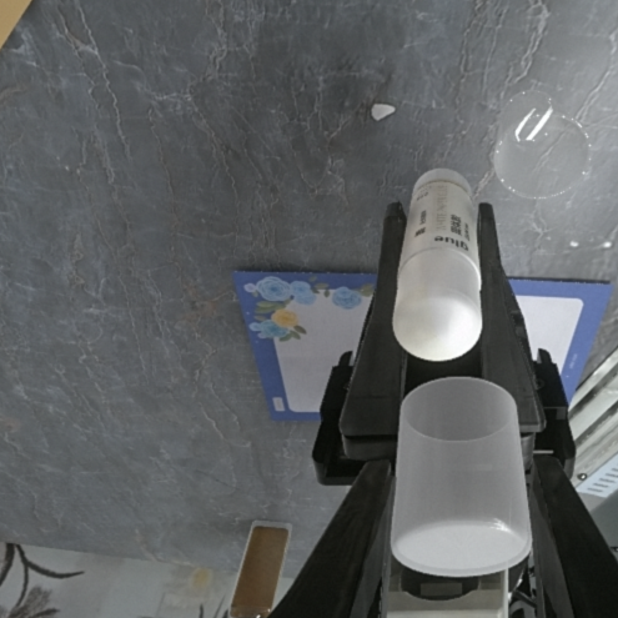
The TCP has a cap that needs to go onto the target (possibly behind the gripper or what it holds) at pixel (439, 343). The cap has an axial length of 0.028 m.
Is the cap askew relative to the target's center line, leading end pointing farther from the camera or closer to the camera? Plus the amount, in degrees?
0 degrees

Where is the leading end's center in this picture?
[458, 411]

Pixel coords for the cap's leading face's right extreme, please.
[516, 411]

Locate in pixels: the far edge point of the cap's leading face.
[458, 442]

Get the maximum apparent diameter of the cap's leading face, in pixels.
115 px

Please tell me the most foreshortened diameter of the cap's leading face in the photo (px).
66 px

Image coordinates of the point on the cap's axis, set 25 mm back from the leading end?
[461, 535]

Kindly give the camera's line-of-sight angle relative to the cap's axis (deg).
58 degrees

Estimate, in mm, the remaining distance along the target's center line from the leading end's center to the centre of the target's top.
20.9 mm

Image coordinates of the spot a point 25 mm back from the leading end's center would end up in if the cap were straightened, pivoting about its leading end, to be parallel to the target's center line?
[461, 534]

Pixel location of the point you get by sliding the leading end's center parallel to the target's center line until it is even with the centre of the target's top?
[456, 338]

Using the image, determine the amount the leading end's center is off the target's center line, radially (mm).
4.8 mm
